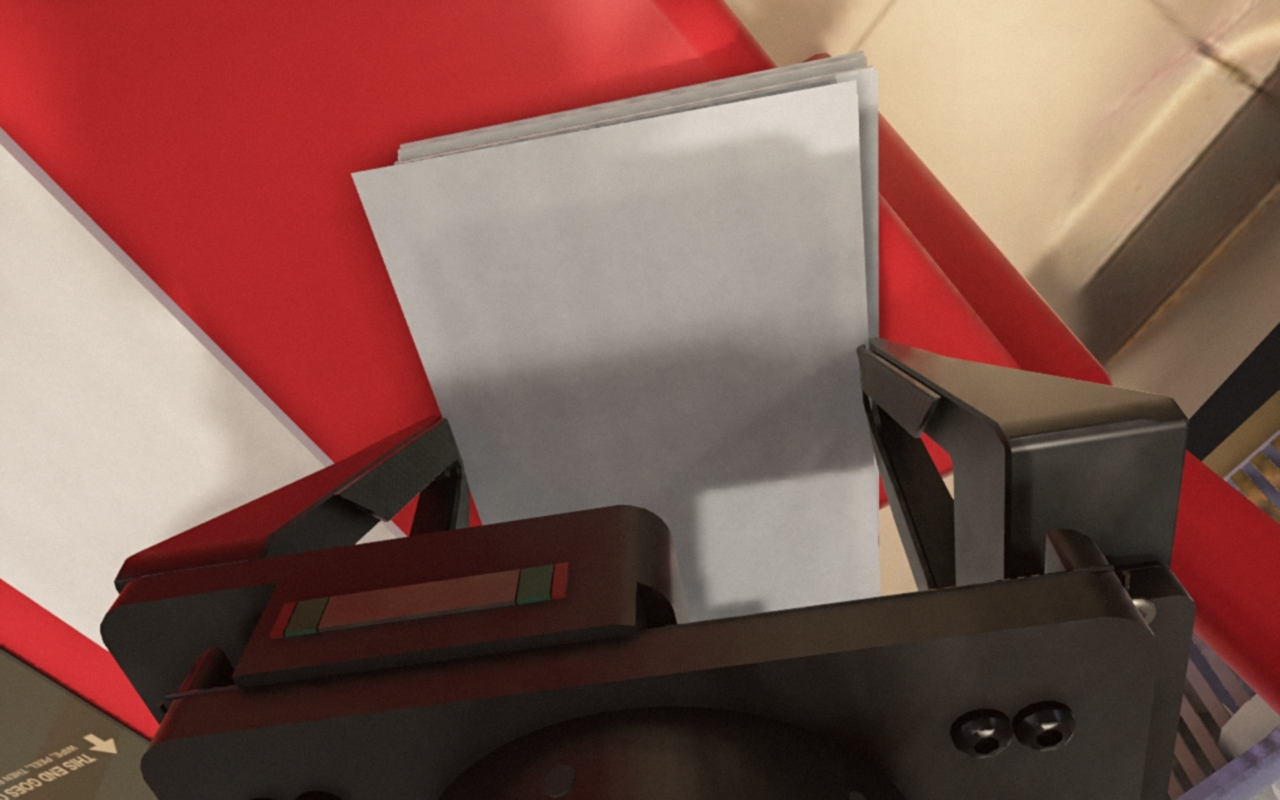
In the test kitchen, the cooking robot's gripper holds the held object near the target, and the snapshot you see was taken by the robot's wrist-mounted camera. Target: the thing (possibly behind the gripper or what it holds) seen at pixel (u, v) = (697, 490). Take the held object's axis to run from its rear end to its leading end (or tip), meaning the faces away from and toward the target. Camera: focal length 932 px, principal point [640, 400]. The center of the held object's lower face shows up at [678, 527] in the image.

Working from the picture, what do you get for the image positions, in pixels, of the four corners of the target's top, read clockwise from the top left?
[390, 168], [881, 68], [881, 683], [587, 743]
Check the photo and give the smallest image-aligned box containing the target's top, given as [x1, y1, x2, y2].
[390, 68, 881, 743]
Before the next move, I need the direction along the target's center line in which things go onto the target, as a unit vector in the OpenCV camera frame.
[-0.12, -0.59, 0.80]
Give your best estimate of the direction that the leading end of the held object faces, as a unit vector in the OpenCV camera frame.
[-0.01, -0.57, 0.82]
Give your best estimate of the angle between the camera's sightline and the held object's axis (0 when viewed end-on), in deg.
43
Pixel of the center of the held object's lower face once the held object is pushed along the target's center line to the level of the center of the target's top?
[672, 500]
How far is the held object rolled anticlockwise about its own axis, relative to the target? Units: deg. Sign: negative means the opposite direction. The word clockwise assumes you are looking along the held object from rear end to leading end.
0
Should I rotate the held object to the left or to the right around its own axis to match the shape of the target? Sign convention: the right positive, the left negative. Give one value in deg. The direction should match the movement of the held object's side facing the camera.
0
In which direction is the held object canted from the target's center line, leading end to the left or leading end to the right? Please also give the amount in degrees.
6 degrees right
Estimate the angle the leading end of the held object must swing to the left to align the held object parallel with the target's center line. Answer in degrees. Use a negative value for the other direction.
+6
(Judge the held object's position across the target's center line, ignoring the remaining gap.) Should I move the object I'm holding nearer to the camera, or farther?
I should move it nearer.
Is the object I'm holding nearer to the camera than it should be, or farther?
It's farther than it should be.
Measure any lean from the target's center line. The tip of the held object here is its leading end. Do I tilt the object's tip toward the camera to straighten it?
Yes.
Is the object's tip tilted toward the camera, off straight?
No.
